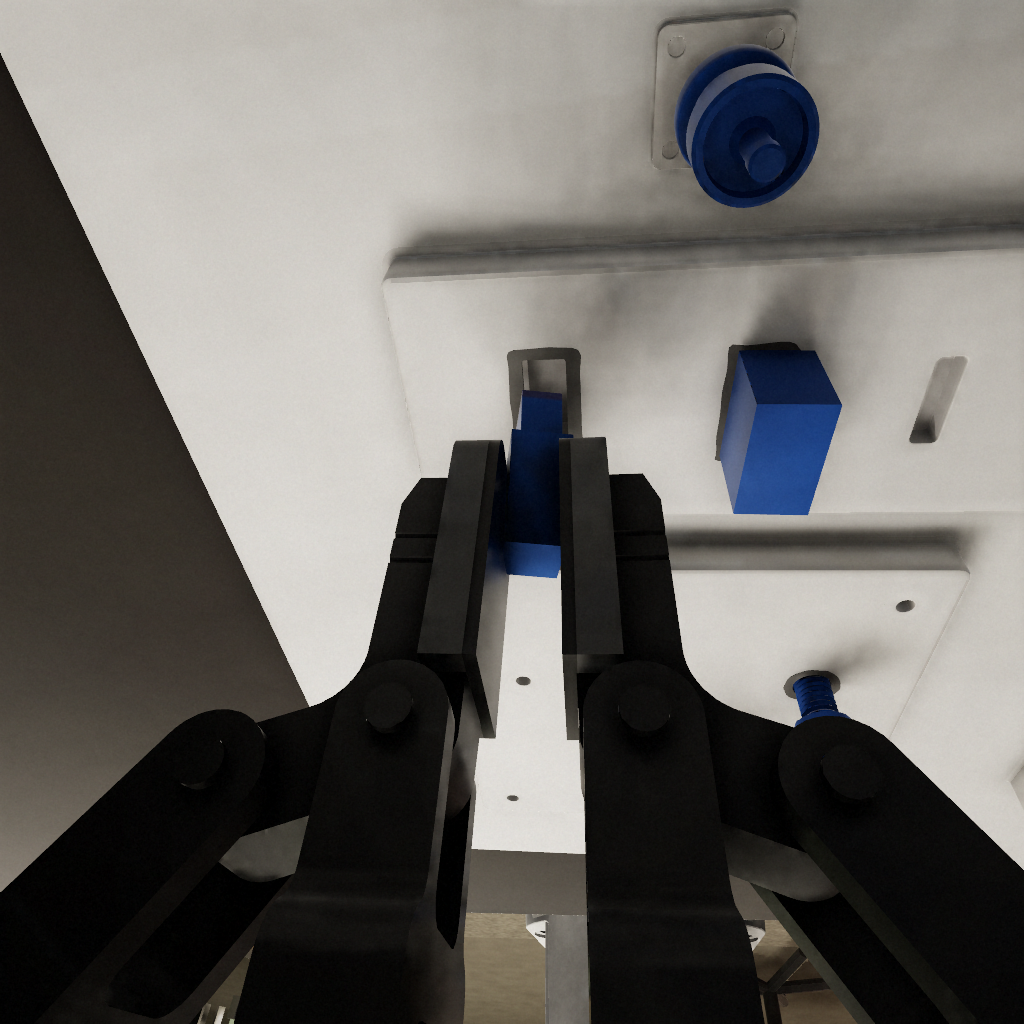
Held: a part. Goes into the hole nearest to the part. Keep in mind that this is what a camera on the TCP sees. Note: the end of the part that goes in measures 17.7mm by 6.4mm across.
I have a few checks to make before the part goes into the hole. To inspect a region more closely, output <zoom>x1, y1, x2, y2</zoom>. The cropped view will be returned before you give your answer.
<zoom>340, 320, 630, 610</zoom>
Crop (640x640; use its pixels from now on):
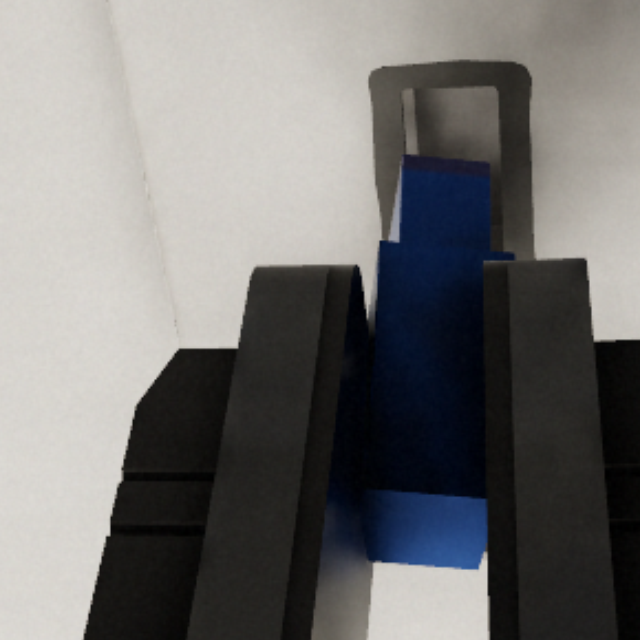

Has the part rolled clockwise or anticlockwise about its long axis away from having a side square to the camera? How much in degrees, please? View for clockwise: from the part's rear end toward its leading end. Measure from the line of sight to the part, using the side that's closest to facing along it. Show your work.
Across its leading end, its midline runs from (389, 236) to (472, 243)
Square to the camera, that would run from (389, 239) to (472, 240)
So it's rolled about 6° clockwise
So: 6° clockwise

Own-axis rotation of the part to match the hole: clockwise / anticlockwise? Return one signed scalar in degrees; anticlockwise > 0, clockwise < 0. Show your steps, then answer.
Across its leading end, its midline runs from (389, 236) to (472, 243)
Matched to the hole, that would run from (389, 241) to (472, 238)
So it's rolled about 11° clockwise
So: 11

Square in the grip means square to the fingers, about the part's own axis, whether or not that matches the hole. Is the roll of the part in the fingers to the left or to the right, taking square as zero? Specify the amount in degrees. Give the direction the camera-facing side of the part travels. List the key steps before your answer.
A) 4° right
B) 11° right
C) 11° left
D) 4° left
Across its leading end, its midline runs from (389, 236) to (472, 243)
Square in the fingers, that would run from (389, 241) to (472, 238)
So it's rolled about 11° to the right
So: B

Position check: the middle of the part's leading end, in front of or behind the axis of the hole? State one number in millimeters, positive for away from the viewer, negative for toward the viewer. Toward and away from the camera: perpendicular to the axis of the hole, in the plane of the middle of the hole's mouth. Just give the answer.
0.4

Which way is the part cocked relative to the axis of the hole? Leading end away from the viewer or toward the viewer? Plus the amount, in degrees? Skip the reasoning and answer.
14° toward

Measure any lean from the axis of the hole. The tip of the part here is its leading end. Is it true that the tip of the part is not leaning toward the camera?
No

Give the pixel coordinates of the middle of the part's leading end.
(430, 240)

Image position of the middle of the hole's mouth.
(455, 197)

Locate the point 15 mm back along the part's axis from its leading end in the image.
(427, 399)

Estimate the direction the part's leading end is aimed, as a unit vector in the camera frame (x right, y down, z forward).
[0.04, -0.82, 0.57]

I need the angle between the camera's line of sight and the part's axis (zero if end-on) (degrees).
48

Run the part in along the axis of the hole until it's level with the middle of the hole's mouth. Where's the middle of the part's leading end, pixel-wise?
(434, 199)

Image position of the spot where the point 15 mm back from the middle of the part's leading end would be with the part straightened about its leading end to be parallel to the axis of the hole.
(419, 363)

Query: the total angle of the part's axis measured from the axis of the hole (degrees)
14
